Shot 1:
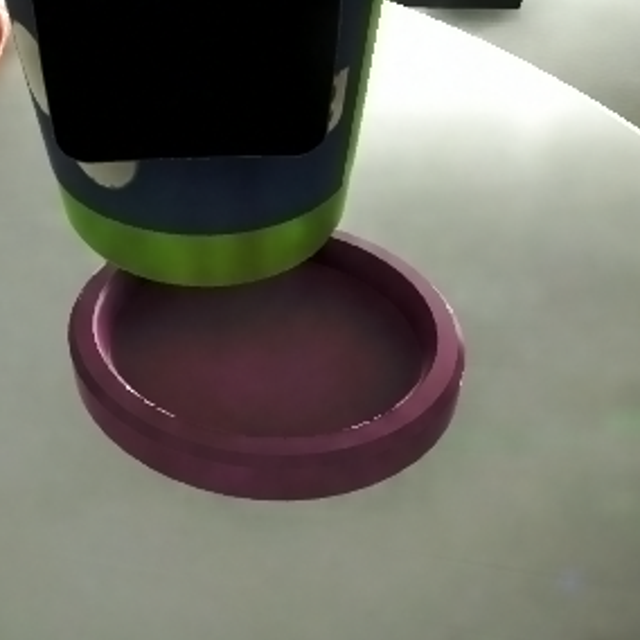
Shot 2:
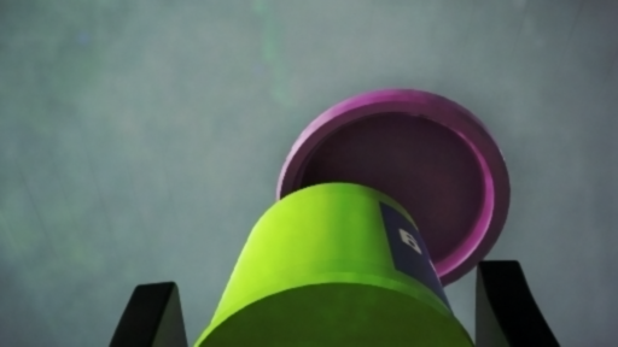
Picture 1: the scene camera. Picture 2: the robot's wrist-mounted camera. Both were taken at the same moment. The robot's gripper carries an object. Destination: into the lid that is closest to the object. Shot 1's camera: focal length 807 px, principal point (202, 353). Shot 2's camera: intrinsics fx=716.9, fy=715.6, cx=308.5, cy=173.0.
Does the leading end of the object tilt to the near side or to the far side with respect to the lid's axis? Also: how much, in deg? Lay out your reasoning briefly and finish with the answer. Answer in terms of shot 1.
If it were straight, the object would be seen about 62° from end-on
It's seen about 56° from end-on
Its tail end leans 62 - 56 = 6° to the near side, so its leading end points to the far side
So: far side, 6°
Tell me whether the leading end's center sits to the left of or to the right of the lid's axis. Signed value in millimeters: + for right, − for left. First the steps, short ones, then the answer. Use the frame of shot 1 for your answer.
Leading end at (203, 196), lid at (262, 313)
Gap along the axis ≈ 9.6 mm
Pushed straight in, it lands at (204, 260)
Its miss has a component of 58.9 px left
Scale that way ≈ 7.67 px/mm
Offset = 58.9 / 7.67 = 7.7 mm
So: -7.7
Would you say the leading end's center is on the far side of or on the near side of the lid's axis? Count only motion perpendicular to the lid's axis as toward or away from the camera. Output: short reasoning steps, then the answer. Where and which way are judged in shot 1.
Shot 1: leading end at (203, 196), lid at (262, 313)
Shot 2: leading end at (332, 258), lid at (390, 204)
Let g be the gap along the axis, d the offset away from shot 1's camera, and s the offset to the right in shot 1
s ≈ -7.7 mm
In shot 1 it looks 14.7 mm out along the axis: 0.81 g + 0.58 d + 0.03 s = 14.7
In shot 2 it looks -11.7 mm across the axis (right is positive): -1.0 d - 0.08 s = -11.7
Solving: g = 9.6 mm, d = 12.3 mm
So: far side
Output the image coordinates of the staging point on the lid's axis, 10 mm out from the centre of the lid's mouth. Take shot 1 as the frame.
(265, 243)
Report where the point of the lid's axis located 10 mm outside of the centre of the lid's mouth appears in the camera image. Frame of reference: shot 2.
(389, 224)
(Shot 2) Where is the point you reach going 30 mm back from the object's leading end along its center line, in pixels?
(336, 342)
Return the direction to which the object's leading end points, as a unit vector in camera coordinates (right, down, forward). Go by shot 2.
[0.01, -0.37, 0.93]
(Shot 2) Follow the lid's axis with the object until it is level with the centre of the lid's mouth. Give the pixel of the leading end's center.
(336, 238)
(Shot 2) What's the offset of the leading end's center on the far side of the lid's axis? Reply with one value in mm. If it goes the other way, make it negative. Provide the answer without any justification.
9.6
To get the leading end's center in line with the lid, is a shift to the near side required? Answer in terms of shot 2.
yes
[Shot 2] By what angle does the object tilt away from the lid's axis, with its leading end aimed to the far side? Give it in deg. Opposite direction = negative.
1
